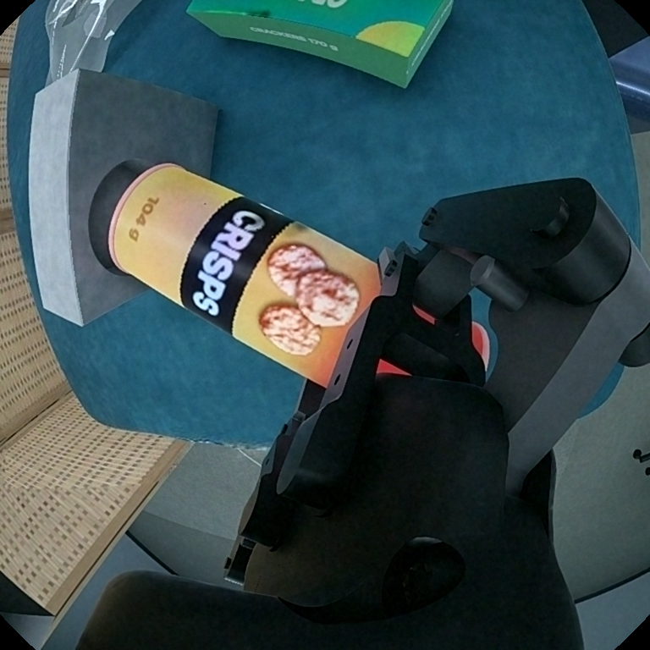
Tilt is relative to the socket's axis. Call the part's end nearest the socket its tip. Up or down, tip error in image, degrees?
Up 17°
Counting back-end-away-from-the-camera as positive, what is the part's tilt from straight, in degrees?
5 degrees
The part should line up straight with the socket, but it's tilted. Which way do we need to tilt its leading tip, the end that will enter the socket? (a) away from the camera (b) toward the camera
a
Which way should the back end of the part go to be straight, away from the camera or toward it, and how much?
Toward the camera, 5 degrees.
